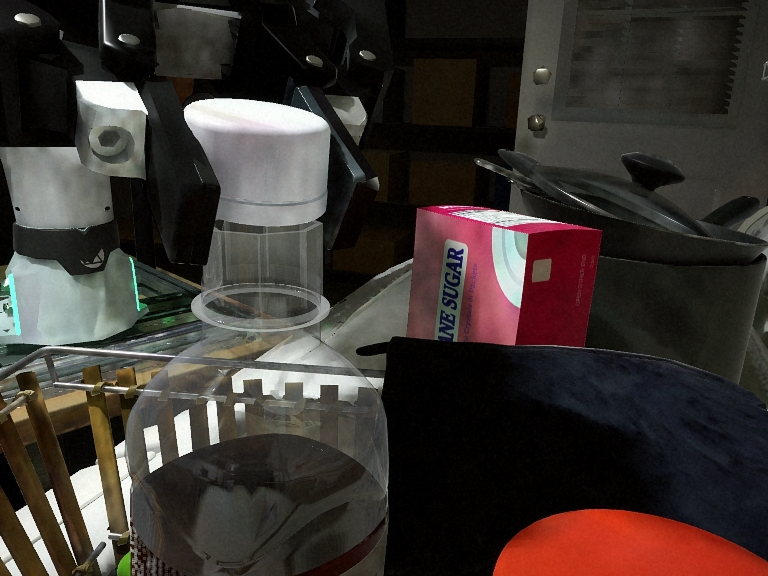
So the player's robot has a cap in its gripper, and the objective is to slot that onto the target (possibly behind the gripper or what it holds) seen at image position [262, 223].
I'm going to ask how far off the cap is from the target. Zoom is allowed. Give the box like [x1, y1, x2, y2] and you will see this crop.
[140, 50, 390, 300]
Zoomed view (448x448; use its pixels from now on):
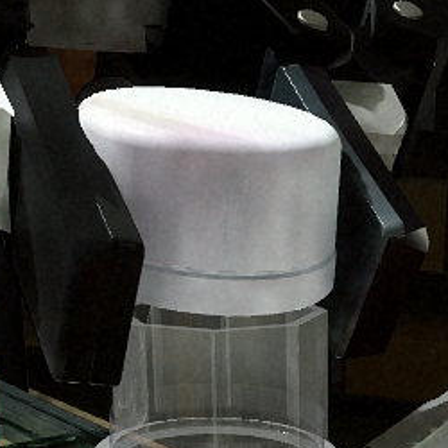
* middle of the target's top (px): (219, 310)
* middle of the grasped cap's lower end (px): (206, 270)
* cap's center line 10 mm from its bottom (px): (211, 192)
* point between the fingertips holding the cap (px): (252, 322)
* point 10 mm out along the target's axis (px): (217, 229)
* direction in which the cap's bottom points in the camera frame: [-0.15, 0.89, 0.44]
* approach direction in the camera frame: [-0.03, 0.96, 0.28]
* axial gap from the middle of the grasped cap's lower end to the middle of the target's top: 4.5 mm
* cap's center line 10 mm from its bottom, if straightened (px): (204, 189)
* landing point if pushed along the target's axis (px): (207, 305)
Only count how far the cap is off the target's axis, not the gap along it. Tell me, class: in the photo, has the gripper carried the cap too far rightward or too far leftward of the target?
It has carried it too far leftward.
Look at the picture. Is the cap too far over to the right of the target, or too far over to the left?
left
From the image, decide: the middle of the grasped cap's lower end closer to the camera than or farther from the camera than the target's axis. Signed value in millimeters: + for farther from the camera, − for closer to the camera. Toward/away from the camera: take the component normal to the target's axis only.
3.3
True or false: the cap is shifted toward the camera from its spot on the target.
False
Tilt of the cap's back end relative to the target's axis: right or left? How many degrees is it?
5 degrees right
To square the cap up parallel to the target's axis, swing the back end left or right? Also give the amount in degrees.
5 degrees left
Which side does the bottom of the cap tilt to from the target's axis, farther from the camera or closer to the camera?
farther
